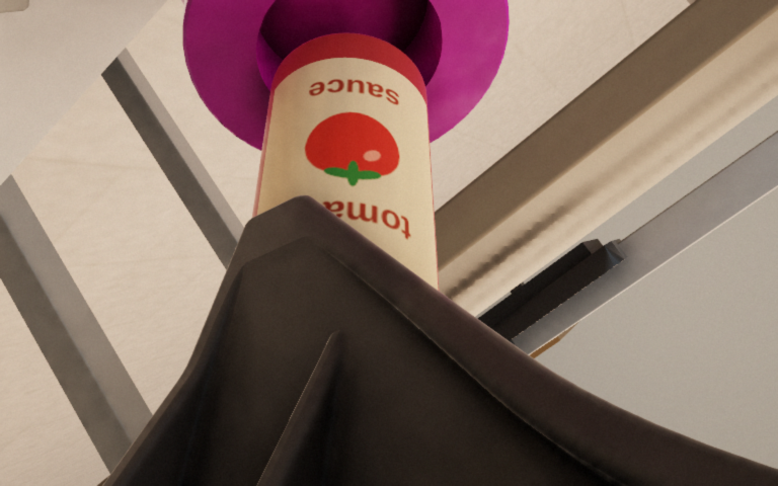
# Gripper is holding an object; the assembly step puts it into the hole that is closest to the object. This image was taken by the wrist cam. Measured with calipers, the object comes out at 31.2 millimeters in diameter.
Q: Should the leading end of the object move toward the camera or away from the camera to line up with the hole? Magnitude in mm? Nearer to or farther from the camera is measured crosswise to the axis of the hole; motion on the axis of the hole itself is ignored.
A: Toward, 8.2 mm

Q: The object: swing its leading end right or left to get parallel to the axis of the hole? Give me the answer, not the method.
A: Left

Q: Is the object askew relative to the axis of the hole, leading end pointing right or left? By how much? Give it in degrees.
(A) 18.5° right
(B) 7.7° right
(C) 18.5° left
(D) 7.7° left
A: B
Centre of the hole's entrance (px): (350, 53)
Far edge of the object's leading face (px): (359, 150)
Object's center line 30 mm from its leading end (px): (344, 204)
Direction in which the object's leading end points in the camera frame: [-0.01, -0.77, 0.63]
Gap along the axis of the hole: 2.3 mm
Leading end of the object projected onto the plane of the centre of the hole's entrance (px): (348, 87)
